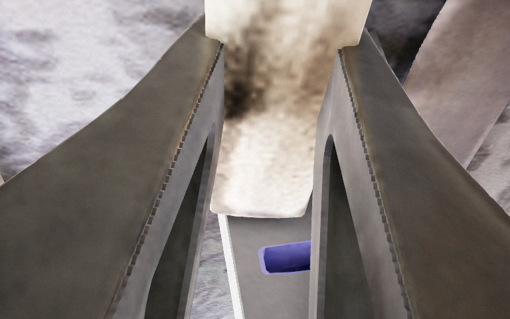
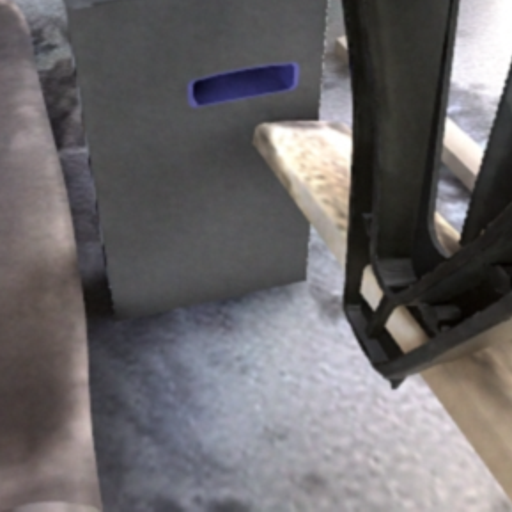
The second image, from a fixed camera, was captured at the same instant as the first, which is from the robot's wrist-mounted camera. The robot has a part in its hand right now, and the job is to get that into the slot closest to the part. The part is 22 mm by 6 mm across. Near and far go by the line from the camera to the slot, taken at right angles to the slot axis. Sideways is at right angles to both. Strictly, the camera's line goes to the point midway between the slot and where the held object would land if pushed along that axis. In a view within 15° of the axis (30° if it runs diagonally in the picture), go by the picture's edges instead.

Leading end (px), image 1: (257, 205)
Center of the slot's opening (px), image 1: (312, 255)
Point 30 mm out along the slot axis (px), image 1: (335, 192)
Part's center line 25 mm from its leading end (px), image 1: (264, 153)
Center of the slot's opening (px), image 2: (244, 83)
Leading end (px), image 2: (299, 132)
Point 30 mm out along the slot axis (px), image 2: (302, 166)
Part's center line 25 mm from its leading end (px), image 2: (358, 199)
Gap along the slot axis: 5 mm
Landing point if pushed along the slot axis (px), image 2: (290, 120)
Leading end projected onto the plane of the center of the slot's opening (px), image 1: (256, 215)

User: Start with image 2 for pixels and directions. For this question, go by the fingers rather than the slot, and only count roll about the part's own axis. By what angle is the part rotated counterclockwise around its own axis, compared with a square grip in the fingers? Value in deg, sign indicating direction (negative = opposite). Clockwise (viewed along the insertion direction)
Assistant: 3

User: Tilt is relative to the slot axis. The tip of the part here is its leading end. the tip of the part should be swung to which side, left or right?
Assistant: right

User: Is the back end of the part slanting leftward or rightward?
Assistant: It slants rightward.

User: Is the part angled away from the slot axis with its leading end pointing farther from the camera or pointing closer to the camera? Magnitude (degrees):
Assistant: 2° farther

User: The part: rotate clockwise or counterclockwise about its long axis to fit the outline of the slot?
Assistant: Counterclockwise

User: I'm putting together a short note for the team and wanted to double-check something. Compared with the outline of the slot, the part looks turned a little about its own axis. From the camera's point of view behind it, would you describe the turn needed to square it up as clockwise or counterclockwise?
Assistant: Counterclockwise

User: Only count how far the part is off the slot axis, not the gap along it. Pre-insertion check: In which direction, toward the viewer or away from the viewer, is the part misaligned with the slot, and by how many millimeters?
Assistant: Away from the viewer, 16 mm

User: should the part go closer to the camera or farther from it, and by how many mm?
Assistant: closer to the camera, 16 mm
